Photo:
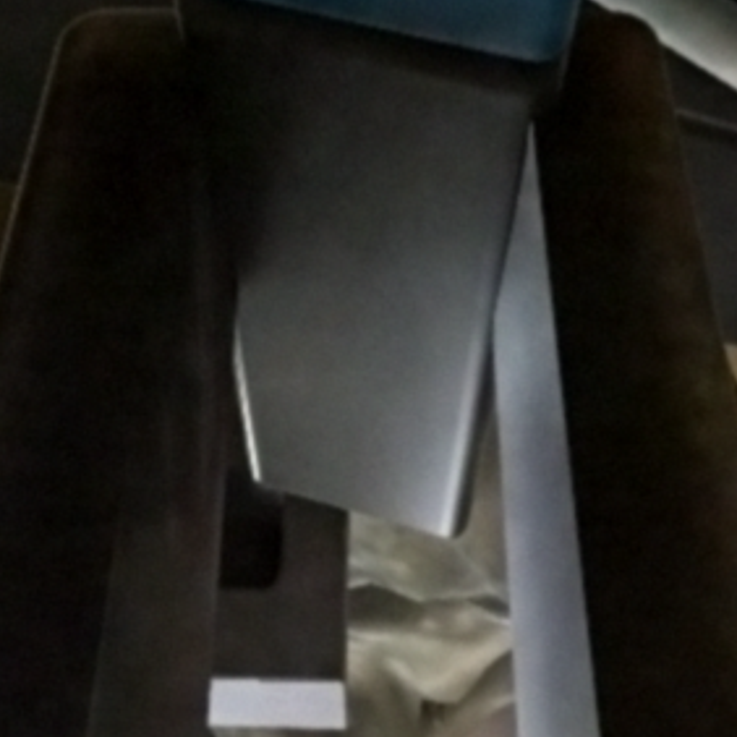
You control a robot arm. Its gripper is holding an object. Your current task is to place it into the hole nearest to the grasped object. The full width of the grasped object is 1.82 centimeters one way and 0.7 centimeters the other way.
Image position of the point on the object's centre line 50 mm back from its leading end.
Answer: (372, 116)

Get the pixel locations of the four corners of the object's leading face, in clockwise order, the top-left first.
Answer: (272, 405), (481, 465), (462, 549), (245, 484)

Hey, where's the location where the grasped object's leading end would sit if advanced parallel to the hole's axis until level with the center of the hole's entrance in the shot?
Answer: (362, 567)

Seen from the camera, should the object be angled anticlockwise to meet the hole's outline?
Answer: Yes

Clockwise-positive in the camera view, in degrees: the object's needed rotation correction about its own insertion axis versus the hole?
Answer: -15°

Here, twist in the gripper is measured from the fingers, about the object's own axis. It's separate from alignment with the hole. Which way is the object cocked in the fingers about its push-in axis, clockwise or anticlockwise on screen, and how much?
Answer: clockwise, 14°

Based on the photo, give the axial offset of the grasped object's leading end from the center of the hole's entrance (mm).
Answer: 34.2 mm

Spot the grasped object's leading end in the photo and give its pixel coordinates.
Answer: (363, 474)

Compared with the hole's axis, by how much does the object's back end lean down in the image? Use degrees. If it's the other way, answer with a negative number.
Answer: -5

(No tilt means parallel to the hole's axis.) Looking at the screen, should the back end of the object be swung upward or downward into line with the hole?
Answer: downward

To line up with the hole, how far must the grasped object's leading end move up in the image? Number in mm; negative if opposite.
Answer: +4.3

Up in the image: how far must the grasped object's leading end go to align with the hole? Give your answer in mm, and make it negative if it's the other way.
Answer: +4.3

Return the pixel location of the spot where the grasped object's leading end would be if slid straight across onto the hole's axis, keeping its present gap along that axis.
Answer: (124, 423)

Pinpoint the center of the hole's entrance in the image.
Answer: (172, 524)
